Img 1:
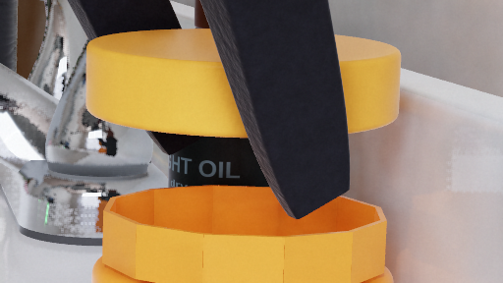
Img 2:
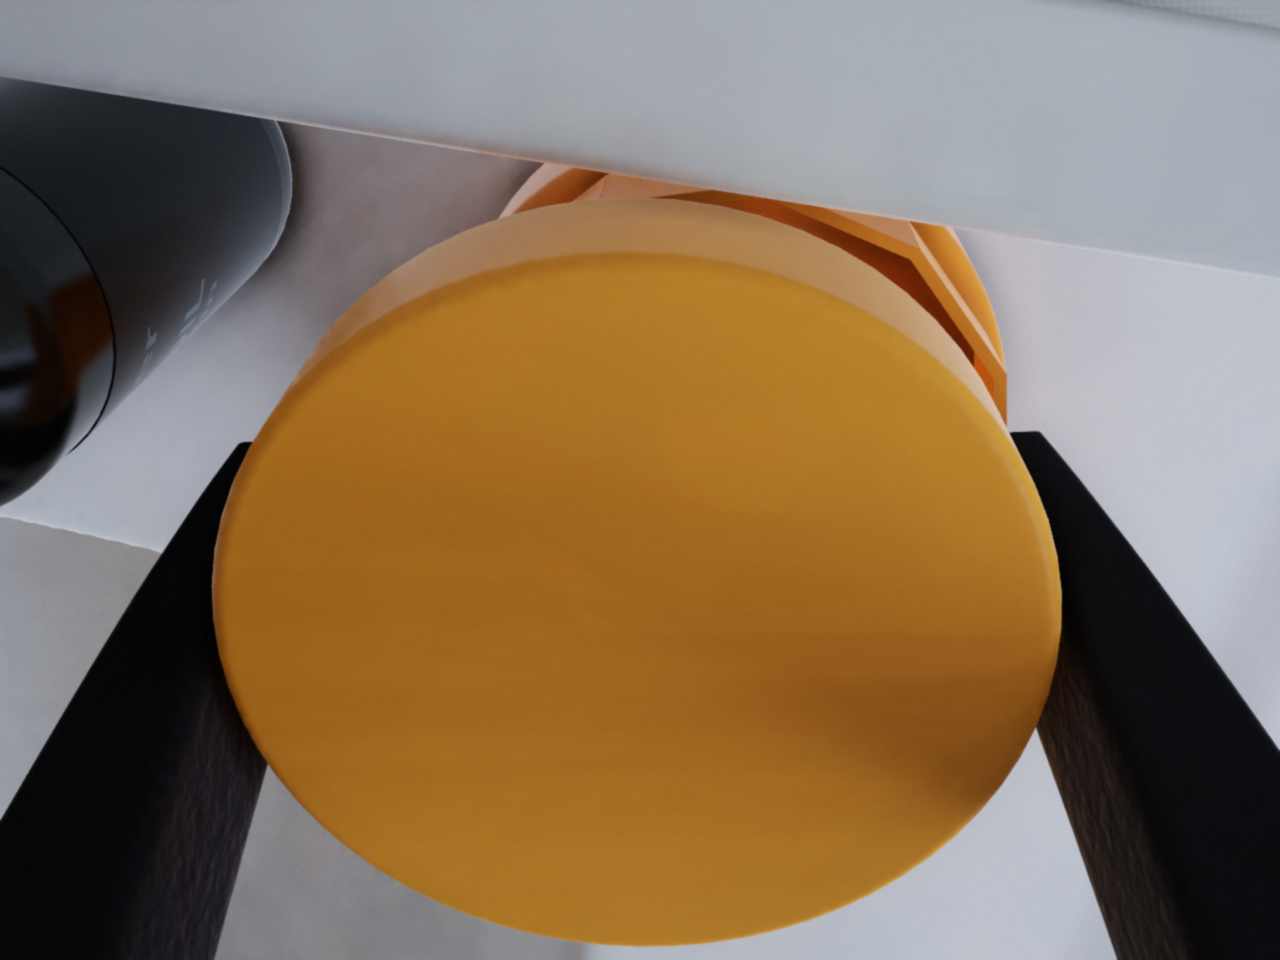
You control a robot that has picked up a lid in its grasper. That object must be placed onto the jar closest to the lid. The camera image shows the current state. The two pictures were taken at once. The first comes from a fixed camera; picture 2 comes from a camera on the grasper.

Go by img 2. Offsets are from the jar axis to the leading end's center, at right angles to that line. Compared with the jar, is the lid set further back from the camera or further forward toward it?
Further forward
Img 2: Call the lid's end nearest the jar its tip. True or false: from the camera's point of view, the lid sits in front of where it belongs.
True
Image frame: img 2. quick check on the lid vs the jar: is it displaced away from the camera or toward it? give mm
toward the camera, 1.0 mm
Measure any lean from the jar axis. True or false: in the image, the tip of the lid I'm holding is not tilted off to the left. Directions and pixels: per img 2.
False
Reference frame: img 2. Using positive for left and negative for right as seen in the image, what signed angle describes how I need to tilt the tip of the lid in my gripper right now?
-2°
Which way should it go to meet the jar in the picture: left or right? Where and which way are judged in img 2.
Right
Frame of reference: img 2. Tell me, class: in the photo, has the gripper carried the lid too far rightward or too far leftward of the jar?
It has carried it too far leftward.
